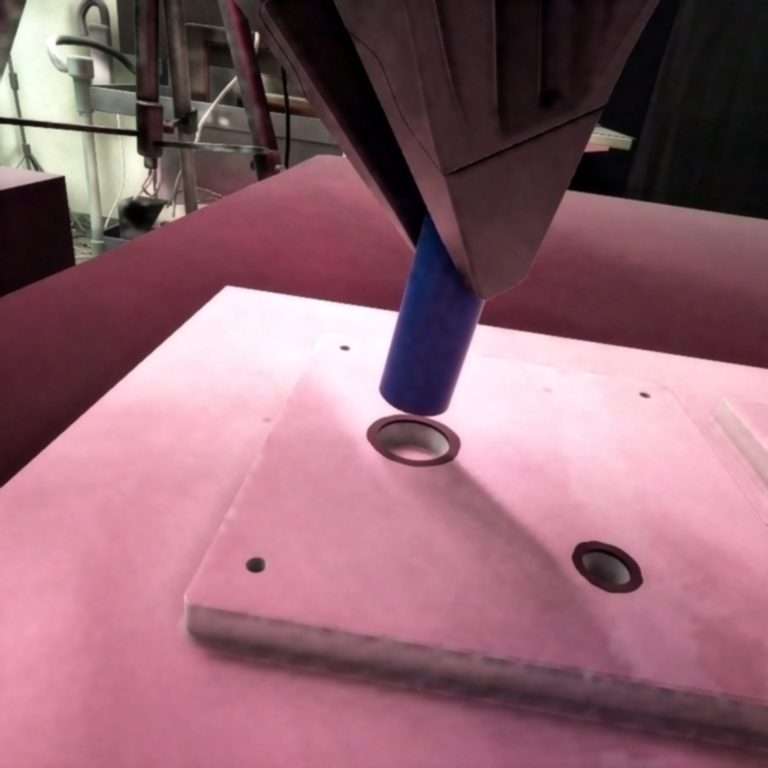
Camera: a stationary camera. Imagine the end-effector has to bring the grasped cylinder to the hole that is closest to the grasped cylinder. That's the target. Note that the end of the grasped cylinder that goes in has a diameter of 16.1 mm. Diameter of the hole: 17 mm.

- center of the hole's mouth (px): x=413, y=438
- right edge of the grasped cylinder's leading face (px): x=448, y=406

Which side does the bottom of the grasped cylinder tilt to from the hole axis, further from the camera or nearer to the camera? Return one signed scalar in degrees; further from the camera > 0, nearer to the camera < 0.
1
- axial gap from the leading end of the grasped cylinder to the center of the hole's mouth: 12.1 mm
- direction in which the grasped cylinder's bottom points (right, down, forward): [-0.23, 0.84, 0.49]

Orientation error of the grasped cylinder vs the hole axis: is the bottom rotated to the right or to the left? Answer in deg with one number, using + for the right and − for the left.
-7

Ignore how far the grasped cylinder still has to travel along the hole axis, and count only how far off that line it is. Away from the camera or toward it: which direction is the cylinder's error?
Toward the camera.

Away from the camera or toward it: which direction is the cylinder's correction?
Away from the camera.
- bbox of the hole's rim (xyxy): [377, 419, 449, 460]
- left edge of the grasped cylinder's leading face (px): x=378, y=387
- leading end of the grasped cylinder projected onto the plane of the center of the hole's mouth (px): x=406, y=442
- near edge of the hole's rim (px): x=410, y=459
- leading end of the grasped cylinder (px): x=413, y=397
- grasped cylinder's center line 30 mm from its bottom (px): x=452, y=270
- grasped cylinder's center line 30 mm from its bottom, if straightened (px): x=435, y=265
